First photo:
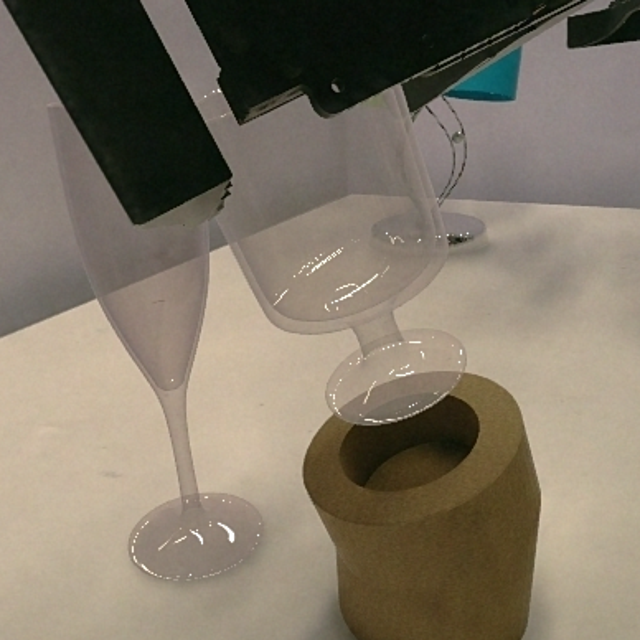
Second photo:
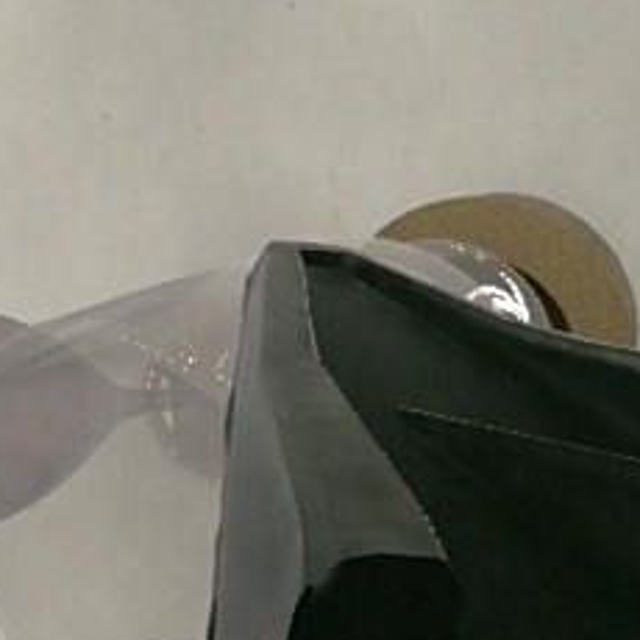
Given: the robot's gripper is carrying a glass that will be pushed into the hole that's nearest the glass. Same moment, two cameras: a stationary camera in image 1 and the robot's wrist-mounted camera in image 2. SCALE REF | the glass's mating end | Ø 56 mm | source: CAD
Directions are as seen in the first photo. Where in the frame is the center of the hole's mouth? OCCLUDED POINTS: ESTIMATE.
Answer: (407, 438)
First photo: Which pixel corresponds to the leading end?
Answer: (396, 378)
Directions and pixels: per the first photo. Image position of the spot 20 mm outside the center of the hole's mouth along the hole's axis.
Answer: (392, 399)
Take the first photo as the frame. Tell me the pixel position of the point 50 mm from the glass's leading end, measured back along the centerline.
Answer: (350, 265)
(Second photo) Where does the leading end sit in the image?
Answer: (443, 352)
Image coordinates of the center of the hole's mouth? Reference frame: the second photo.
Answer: (473, 358)
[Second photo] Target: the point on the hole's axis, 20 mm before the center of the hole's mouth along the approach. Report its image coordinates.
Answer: (453, 378)
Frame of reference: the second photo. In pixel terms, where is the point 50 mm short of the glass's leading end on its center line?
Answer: (360, 422)
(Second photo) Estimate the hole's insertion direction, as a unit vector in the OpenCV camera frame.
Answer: [0.25, -0.29, 0.92]
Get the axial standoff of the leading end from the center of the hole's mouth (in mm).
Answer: 24 mm
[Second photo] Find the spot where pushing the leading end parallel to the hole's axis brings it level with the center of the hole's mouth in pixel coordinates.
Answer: (468, 331)
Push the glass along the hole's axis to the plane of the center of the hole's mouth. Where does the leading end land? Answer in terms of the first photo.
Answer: (413, 425)
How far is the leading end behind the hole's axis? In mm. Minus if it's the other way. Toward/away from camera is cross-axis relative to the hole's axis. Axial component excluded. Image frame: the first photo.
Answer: +7
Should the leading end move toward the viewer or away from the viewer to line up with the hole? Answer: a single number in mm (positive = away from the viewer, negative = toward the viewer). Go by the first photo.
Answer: -7
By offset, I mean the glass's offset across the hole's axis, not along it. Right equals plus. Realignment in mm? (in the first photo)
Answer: -4 mm
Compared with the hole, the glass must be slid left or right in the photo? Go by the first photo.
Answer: Left
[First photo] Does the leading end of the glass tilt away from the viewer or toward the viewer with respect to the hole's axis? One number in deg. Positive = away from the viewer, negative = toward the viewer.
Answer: 0
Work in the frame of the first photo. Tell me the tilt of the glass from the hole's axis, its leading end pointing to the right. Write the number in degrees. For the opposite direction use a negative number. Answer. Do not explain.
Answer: +1
